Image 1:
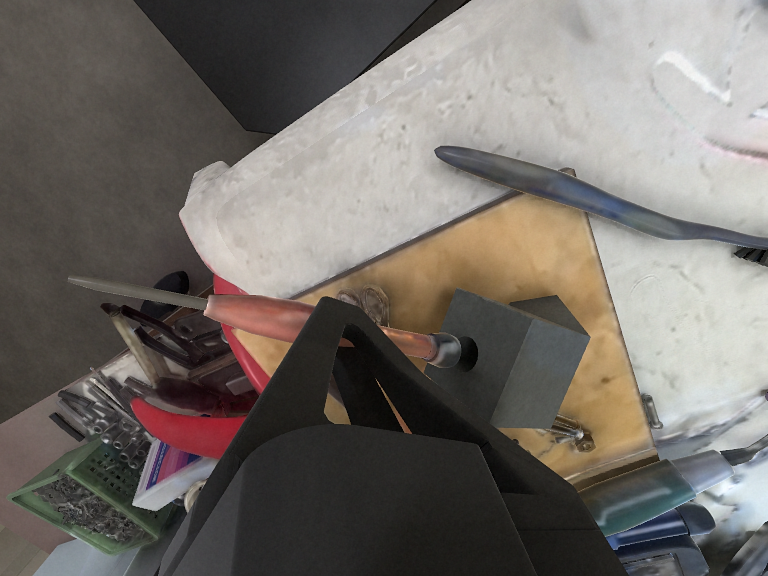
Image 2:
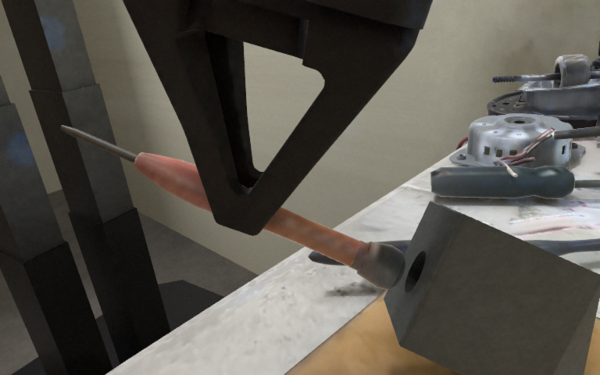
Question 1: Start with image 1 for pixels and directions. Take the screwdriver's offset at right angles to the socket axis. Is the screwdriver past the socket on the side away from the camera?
Yes
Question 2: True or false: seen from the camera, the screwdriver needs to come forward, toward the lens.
True
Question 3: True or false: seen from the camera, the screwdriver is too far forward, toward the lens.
False
